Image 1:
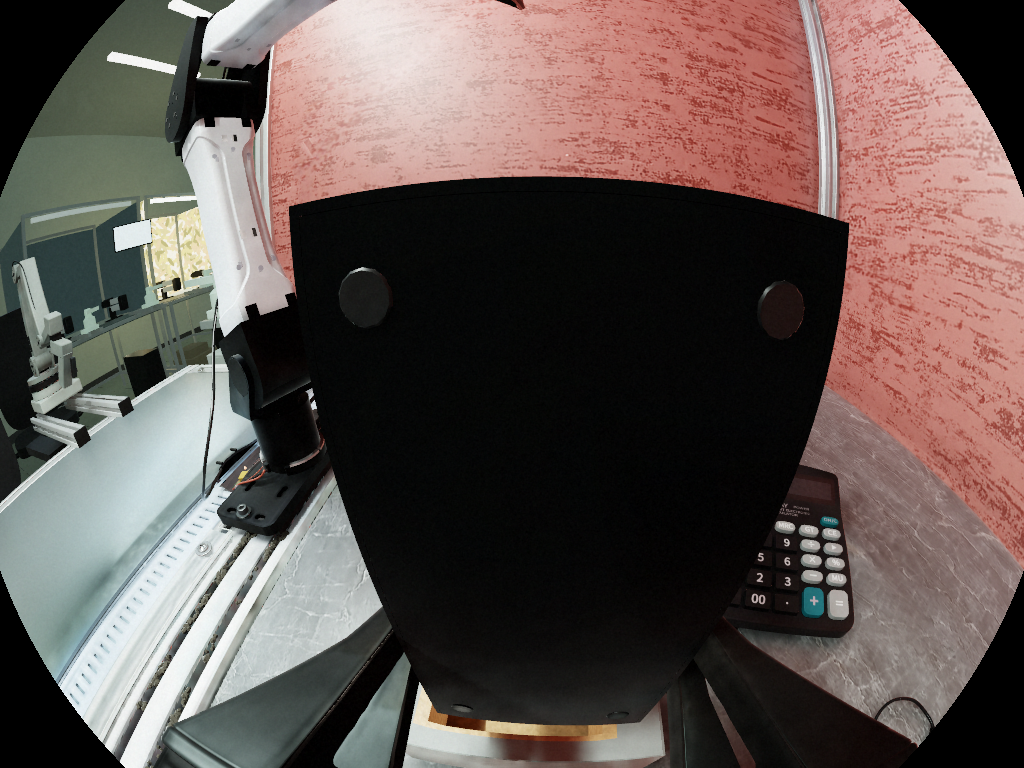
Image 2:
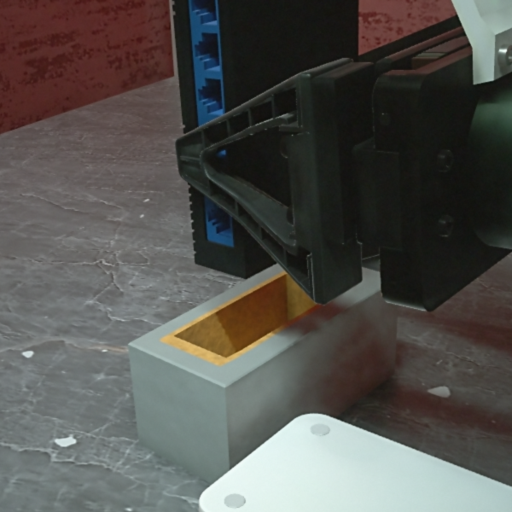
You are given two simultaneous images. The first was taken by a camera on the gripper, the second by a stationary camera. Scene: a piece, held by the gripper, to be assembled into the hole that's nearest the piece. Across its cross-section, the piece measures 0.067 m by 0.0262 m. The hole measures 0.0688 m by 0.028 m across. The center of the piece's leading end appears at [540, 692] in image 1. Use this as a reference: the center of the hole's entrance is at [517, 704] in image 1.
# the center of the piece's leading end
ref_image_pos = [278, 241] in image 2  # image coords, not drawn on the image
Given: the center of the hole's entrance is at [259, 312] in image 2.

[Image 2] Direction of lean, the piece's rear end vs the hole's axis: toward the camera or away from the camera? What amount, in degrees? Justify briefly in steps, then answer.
If it were straight, the piece would be seen about 67° from end-on
It's seen about 68° from end-on
Its rear end leans 68 - 67 = 1° away from the camera, so its lower end points toward the camera
=> Away, 1°

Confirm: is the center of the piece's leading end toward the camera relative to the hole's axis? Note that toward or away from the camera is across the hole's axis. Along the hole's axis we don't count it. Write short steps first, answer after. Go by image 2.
Image 2: lower end at [278, 241], hole at [259, 312]
Image 1: lower end at [540, 692], hole at [517, 704]
Let g be the gap along the axis, d the offset away from image 2's camera, and s the offset to the right in image 2
s ≈ 8.2 mm
In image 2 it looks 27.0 mm out along the axis: 0.89 g + 0.46 d - 0.01 s = 27.0
In image 1 it looks 8.2 mm across the axis (right is positive): 0.83 d + 0.56 s = 8.2
Solving: g = 28.2 mm, d = 4.3 mm
=> No

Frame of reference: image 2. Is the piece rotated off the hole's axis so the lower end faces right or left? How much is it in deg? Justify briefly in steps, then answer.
Lower end at [278, 241]
50 mm back along its center line: [273, 111]
If it were straight, that would be at [275, 111]
The difference has a component of 2.7 px left
At about 2.84 px/mm, that's 2.7 / 2.84 = 1.0 mm
Its rear end leans asin(1.0 / 50) = 1° that way, so its lower end points right
=> Right, 1°
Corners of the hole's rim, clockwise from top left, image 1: [440, 666], [600, 677], [602, 735], [427, 722]
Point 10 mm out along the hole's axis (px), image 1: [517, 697]
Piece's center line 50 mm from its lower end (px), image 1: [549, 624]
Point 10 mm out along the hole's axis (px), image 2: [258, 289]
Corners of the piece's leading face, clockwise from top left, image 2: [193, 263], [306, 208], [358, 220], [245, 279]
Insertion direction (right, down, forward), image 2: [0.09, 0.88, 0.47]
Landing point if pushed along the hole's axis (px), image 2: [279, 306]
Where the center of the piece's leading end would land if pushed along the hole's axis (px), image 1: [537, 712]
